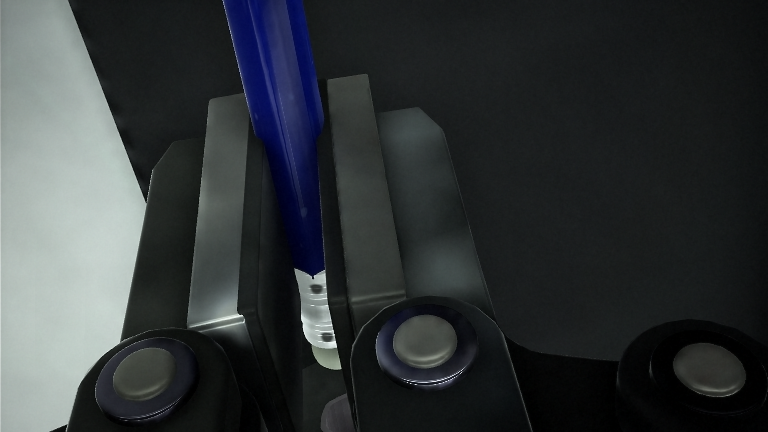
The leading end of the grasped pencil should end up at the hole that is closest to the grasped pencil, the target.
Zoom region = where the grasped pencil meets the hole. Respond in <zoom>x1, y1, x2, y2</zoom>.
<zoom>200, 112, 520, 432</zoom>
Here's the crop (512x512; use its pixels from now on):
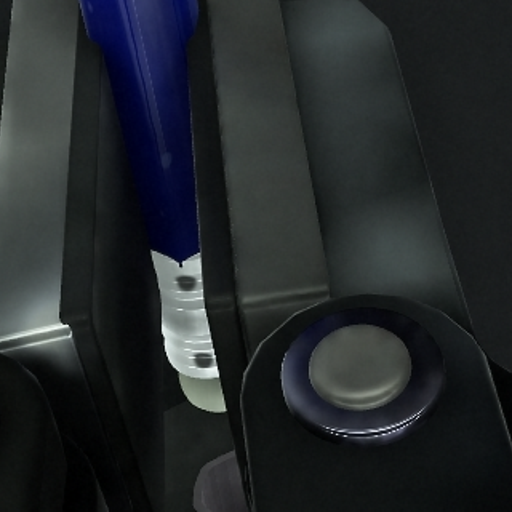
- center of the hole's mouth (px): (248, 485)
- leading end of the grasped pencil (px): (223, 397)
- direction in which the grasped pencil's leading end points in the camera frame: [0.12, 0.80, 0.59]
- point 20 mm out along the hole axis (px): (209, 298)
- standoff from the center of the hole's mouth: 0.0126 m
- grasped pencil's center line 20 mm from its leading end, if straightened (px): (179, 184)
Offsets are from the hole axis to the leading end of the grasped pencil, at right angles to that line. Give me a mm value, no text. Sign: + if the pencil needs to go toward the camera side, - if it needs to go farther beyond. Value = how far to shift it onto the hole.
-3.3
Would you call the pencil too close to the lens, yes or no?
Yes
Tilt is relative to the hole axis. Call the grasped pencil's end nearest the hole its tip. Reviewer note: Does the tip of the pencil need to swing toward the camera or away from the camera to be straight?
The tip needs to swing 5° toward the camera.
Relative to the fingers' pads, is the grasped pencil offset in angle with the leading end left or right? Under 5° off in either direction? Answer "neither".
neither
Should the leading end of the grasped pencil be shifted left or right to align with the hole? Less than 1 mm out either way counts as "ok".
ok
